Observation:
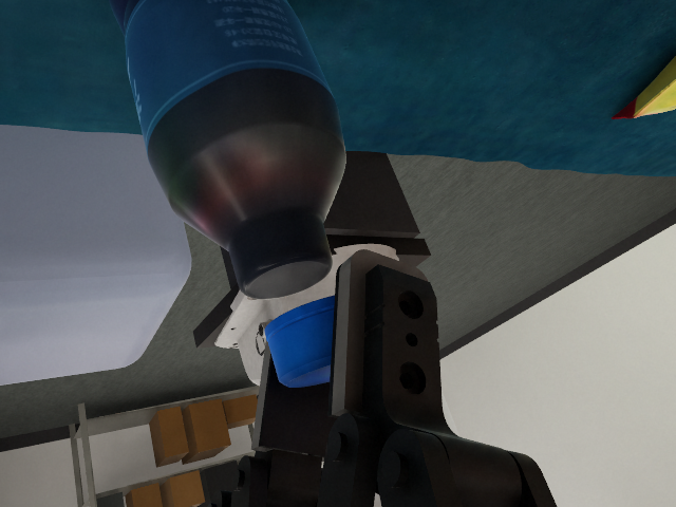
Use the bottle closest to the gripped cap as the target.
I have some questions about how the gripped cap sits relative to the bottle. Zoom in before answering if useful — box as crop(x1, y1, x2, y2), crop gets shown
crop(230, 170, 460, 400)
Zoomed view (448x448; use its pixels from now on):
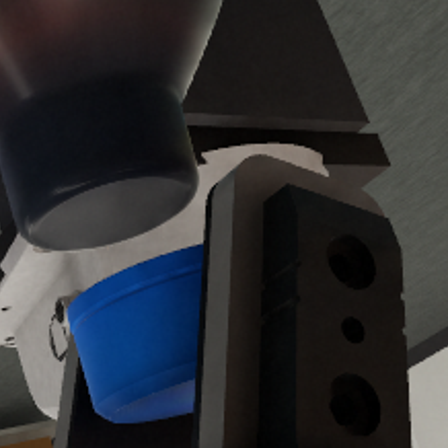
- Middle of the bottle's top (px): (113, 214)
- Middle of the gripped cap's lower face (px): (193, 280)
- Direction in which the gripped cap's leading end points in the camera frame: [-0.27, -0.90, 0.34]
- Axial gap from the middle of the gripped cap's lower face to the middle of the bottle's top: 15.3 mm
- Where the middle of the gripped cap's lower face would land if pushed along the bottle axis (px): (160, 179)

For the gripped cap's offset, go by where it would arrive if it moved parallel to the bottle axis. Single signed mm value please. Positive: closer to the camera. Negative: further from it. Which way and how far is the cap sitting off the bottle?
7.0

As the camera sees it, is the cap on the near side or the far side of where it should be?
the near side

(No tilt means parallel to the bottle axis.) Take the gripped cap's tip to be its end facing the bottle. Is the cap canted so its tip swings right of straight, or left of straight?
Right

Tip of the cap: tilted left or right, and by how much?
Right by 2°

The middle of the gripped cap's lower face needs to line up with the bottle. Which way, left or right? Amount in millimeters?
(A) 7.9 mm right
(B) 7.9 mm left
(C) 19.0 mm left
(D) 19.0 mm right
B

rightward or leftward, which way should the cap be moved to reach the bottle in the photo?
leftward

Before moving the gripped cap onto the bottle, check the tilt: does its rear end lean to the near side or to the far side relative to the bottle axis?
Far side

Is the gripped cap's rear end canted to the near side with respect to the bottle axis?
No
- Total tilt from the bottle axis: 4°
